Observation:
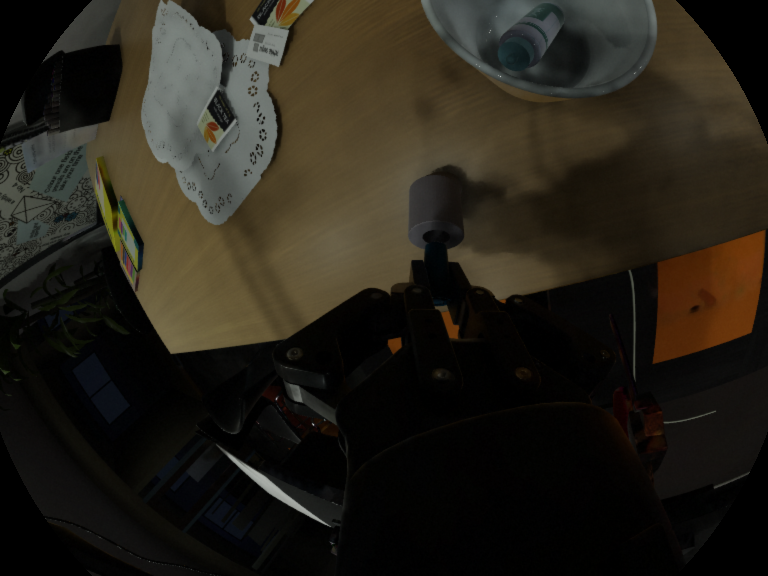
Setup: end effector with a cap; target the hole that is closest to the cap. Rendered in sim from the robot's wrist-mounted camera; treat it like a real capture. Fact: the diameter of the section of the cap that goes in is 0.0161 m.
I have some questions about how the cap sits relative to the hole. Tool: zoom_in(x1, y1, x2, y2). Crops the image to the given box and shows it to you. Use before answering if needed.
zoom_in(390, 200, 510, 320)
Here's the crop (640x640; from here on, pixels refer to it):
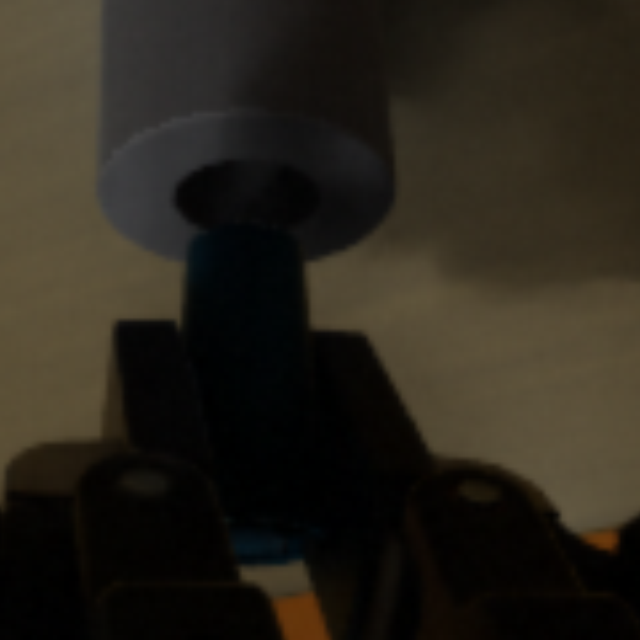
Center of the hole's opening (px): x=246, y=199
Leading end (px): x=244, y=250
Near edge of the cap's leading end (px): x=244, y=220
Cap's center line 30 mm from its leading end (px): x=245, y=496
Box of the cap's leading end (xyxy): [184, 220, 304, 277]
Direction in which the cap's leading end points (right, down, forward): [0.07, -0.94, 0.34]
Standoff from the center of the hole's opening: 5.7 mm
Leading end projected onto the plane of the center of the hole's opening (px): x=243, y=207
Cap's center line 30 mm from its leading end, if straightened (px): x=247, y=494
